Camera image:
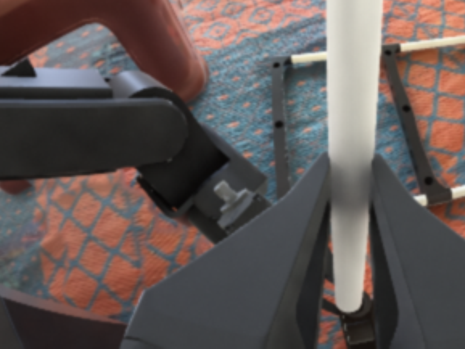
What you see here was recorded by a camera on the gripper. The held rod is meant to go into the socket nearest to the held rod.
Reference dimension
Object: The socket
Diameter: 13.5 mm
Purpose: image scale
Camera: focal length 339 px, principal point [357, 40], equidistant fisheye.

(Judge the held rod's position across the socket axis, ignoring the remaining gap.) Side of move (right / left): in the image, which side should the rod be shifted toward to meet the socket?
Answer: Right

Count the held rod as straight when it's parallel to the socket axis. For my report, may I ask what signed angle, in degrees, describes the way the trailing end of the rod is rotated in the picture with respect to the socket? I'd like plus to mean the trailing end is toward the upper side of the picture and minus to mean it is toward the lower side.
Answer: +22°

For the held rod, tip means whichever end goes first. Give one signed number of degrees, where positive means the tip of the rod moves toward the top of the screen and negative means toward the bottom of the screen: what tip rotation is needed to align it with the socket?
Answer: 22

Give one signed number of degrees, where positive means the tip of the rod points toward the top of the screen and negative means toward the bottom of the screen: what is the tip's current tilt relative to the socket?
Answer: -22
